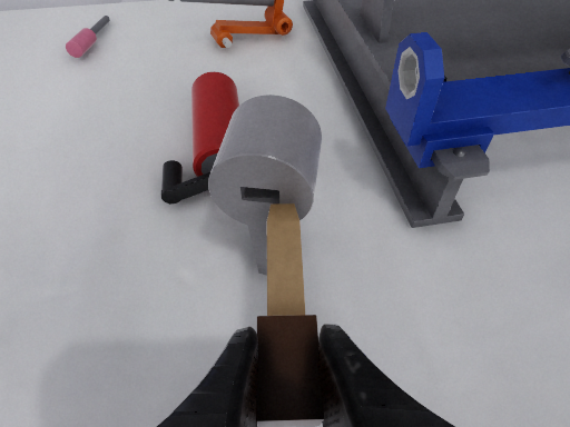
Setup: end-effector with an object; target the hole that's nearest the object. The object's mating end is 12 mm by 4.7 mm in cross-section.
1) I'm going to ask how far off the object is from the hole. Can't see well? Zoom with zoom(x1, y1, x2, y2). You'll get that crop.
zoom(190, 150, 350, 310)
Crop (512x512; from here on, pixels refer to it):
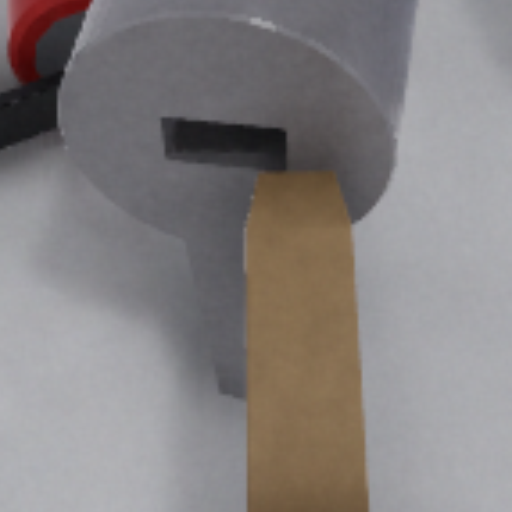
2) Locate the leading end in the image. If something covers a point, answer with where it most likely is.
[296, 174]
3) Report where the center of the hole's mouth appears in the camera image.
[224, 144]
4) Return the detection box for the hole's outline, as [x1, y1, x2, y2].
[160, 116, 287, 172]
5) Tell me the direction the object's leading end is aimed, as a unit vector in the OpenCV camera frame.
[-0.03, -0.82, 0.57]
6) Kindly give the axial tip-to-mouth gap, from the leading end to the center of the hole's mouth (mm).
1.3 mm
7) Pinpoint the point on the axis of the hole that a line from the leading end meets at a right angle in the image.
[222, 152]
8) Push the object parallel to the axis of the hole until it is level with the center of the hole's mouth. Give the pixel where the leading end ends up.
[297, 166]
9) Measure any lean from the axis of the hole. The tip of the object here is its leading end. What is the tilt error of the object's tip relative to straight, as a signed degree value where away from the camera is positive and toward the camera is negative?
-4°
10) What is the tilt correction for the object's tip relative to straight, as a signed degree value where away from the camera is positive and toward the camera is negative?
+4°
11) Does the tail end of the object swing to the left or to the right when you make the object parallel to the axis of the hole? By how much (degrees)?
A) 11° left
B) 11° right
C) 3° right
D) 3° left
A
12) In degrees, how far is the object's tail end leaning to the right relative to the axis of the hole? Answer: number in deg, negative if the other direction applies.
11
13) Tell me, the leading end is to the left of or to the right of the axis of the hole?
right
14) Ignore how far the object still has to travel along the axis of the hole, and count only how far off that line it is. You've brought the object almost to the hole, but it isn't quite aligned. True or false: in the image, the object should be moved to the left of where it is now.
True
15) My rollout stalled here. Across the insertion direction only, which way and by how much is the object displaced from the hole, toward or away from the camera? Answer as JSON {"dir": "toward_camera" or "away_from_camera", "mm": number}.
{"dir": "away_from_camera", "mm": 1.0}
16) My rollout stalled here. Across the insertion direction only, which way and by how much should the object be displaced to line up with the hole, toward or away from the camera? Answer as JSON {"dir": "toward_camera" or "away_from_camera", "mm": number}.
{"dir": "toward_camera", "mm": 1.0}
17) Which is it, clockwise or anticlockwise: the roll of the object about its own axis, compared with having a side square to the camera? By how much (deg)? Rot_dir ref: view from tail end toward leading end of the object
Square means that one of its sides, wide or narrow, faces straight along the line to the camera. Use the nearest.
clockwise, 2°
